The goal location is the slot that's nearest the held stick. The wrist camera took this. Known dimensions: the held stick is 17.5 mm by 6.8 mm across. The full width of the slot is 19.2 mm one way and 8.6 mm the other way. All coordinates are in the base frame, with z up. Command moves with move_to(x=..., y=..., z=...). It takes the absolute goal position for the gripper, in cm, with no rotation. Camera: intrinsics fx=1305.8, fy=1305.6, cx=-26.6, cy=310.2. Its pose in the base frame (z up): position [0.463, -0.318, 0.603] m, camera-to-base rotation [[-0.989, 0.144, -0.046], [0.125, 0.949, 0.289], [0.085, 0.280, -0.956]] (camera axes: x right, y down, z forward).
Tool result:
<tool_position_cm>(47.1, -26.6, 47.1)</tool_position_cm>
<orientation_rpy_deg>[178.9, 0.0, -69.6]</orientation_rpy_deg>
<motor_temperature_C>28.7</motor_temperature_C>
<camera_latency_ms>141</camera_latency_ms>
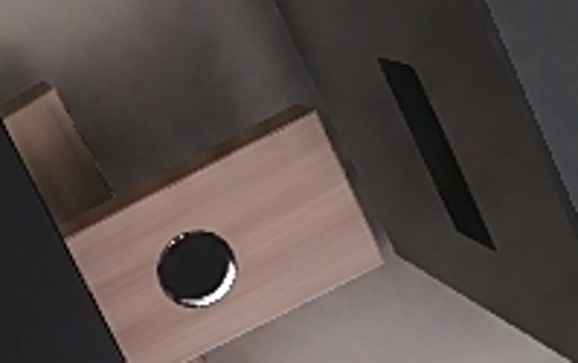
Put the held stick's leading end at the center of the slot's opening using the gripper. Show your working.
Now at (47.1, -26.6, 47.1)
Move by (-0.4, -0.4, 1.3)
x: 47.1 - 0.4 = 46.7
y: -26.6 - 0.4 = -27.0
z: 47.1 + 1.3 = 48.4
Answer: move_to(x=46.7, y=-27.0, z=48.4)
